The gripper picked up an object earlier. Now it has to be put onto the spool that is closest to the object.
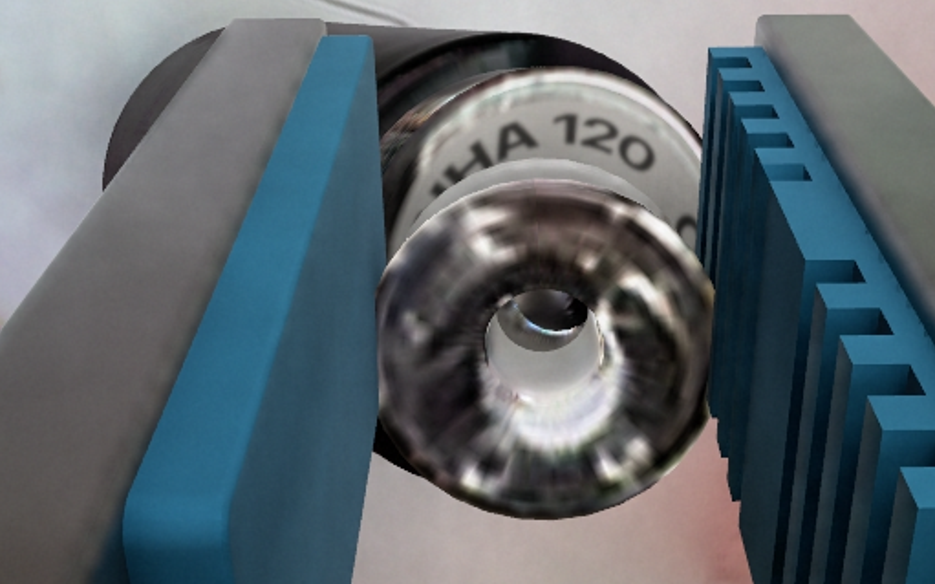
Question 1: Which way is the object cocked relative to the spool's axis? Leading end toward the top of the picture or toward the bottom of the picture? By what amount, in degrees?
Up, 16 deg
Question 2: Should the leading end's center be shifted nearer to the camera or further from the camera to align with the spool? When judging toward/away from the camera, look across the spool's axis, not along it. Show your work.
Leading end at (542, 307), spool at (560, 279)
Gap along the axis ≈ 7.8 mm
Pushed straight on, it lands at (500, 292)
Its miss has a component of 52.9 px nearer to the camera
Scale that way ≈ 12.25 px/mm
Offset = 52.9 / 12.25 = 4.3 mm
=> Further
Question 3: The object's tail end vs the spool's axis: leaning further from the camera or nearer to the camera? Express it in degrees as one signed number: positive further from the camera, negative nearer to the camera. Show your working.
Leading end at (542, 307)
10 mm back along its center line: (544, 358)
If it were straight, that would be at (606, 332)
The difference has a component of 43.9 px nearer to the camera
At about 14.67 px/mm, that's 43.9 / 14.67 = 3.0 mm
Its tail end leans asin(3.0 / 10) = 17° that way, so its leading end points further from the camera
=> -17
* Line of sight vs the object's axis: 18 deg
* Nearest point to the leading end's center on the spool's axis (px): (606, 293)
